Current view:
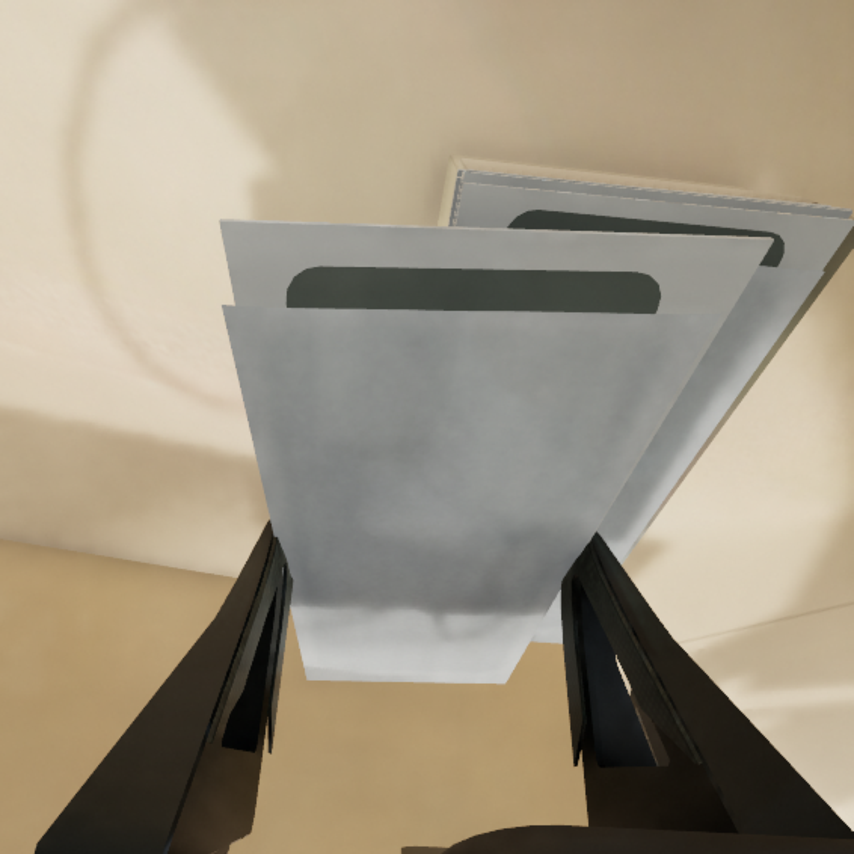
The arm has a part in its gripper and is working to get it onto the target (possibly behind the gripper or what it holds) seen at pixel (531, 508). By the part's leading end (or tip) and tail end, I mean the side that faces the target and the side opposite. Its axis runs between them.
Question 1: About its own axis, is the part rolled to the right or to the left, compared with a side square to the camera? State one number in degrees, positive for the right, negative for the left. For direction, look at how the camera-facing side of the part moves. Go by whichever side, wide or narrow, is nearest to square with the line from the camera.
9
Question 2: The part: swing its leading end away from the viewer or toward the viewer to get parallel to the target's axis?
Away
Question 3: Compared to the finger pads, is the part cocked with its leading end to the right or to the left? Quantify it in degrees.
Can't tell exactly from this view: somewhere between 11° left and 37° right. I'd look again from closer, or from another side.
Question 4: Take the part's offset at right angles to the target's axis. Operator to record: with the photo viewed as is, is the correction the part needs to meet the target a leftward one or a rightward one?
Rightward
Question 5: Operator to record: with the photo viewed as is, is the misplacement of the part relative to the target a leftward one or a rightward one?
Leftward
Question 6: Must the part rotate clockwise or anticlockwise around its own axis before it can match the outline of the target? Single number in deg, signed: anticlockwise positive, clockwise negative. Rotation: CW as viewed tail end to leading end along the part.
-3
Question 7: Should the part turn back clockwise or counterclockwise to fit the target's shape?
clockwise
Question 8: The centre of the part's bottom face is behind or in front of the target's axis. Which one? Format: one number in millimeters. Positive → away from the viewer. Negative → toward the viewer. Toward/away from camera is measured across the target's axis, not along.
-15.2
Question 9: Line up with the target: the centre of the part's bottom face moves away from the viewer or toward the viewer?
Away
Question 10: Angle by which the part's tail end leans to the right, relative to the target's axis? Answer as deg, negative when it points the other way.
-1
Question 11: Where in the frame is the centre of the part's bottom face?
(429, 559)
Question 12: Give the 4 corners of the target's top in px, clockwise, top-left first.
(457, 201), (853, 239), (563, 645), (380, 634)
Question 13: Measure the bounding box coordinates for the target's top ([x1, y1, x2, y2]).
[380, 201, 853, 645]
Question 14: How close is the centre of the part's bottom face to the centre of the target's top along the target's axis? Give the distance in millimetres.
26.3 mm
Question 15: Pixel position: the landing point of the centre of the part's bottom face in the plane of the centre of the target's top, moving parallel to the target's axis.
(424, 494)
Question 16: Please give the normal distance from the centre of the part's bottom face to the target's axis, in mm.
36.3 mm
